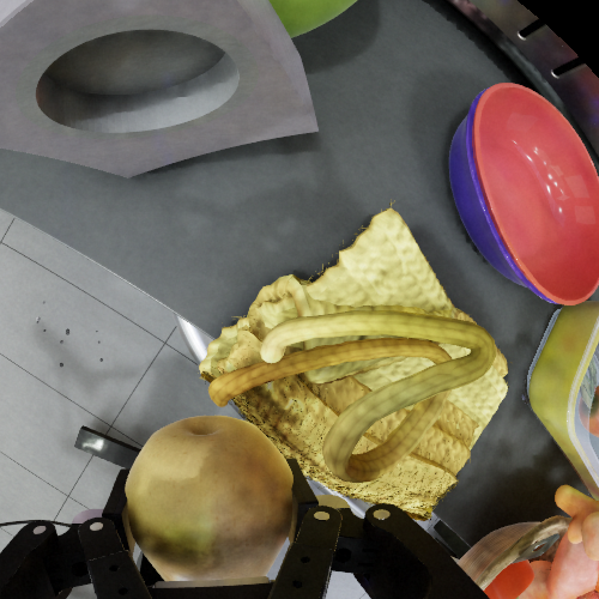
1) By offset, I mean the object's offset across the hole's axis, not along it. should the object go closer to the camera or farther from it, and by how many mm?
closer to the camera, 13.0 mm
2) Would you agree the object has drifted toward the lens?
No
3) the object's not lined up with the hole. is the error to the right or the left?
to the right
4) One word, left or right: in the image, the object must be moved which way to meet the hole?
left
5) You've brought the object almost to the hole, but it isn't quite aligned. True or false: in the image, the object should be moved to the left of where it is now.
True
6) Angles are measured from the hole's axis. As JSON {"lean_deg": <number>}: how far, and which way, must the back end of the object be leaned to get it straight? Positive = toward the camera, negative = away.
{"lean_deg": 2}
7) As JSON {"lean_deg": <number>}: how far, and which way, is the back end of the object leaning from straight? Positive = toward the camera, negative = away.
{"lean_deg": -2}
